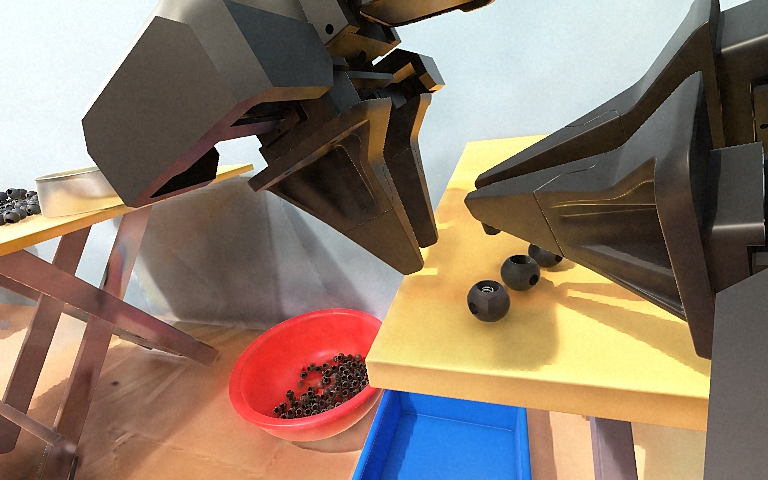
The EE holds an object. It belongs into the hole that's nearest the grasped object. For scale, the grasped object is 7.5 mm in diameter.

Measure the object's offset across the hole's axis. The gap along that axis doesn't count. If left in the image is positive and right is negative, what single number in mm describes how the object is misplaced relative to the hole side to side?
-2.8 mm
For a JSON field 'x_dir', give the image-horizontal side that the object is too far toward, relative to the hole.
right
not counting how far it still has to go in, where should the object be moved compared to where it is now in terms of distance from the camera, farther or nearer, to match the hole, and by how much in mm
nearer, 8.1 mm
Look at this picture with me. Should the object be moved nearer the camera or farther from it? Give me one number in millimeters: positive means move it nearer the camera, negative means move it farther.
+8.1 mm
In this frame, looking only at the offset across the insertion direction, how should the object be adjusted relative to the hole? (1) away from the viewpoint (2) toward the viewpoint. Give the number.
2
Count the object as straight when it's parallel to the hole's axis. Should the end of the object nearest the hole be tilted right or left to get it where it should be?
left
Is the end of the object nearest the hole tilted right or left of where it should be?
right
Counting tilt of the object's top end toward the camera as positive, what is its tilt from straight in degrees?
21°
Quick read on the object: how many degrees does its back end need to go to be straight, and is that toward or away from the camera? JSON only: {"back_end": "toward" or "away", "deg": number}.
{"back_end": "away", "deg": 21}
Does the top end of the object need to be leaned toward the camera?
No
